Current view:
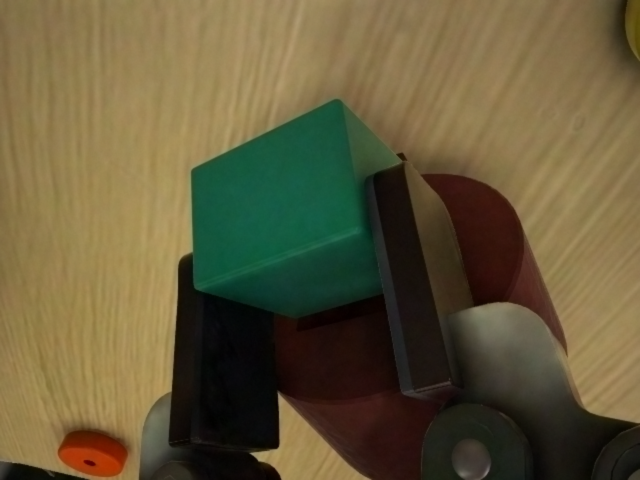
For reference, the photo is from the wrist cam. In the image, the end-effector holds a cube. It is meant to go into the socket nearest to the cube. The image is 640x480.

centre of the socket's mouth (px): (370, 270)
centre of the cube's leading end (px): (352, 246)
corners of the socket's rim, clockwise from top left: (312, 251), (443, 209), (448, 294), (295, 332)
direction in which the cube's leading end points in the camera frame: [0.52, 0.28, 0.80]
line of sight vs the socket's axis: 51°
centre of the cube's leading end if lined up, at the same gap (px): (353, 243)
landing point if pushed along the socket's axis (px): (370, 272)
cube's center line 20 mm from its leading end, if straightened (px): (307, 176)
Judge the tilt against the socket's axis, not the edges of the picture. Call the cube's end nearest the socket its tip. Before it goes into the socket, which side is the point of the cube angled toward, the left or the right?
It's angled toward the right.
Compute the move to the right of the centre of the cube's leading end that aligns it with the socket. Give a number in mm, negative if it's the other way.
0.5
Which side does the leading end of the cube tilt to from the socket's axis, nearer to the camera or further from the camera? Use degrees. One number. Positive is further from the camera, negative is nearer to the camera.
25
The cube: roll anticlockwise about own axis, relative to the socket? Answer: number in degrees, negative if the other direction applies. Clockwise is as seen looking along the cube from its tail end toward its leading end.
0
